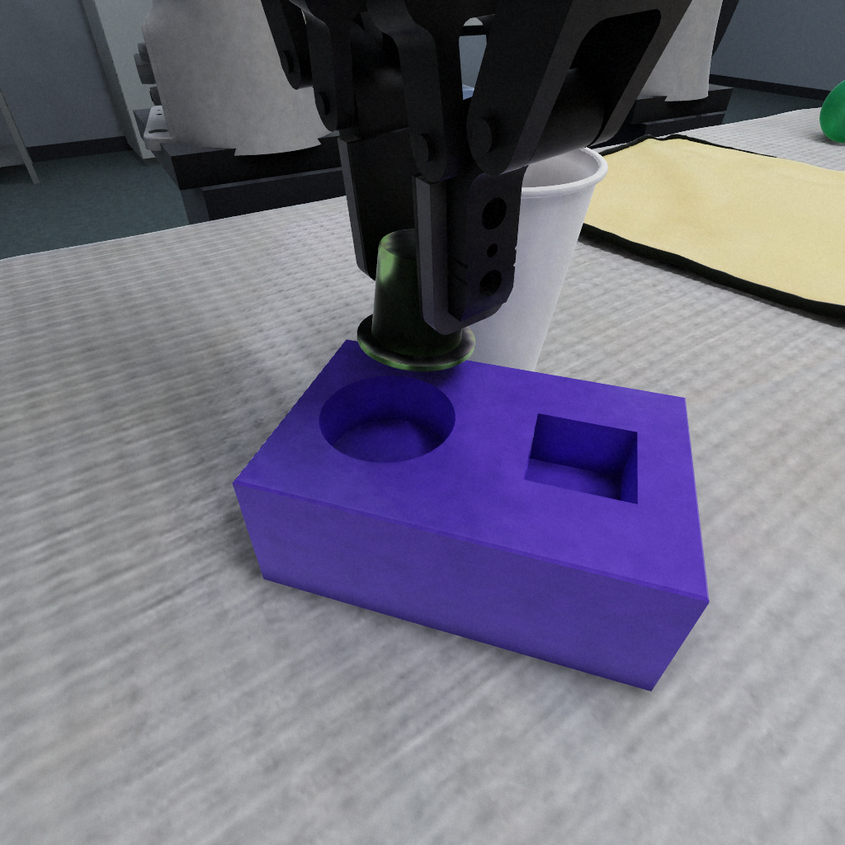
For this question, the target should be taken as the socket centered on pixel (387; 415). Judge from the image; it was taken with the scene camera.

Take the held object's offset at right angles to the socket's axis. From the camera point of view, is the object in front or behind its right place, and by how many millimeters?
Behind, 22 mm
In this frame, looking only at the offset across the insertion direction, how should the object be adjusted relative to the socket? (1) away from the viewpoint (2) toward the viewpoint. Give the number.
2
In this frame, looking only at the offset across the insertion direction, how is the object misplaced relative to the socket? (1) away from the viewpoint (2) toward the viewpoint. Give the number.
1
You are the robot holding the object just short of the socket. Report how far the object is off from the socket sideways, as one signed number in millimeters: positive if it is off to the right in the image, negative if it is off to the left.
+8 mm
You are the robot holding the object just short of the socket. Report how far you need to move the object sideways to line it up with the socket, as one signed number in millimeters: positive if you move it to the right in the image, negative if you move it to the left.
-8 mm
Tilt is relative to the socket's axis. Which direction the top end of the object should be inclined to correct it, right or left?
It should be inclined to the left.
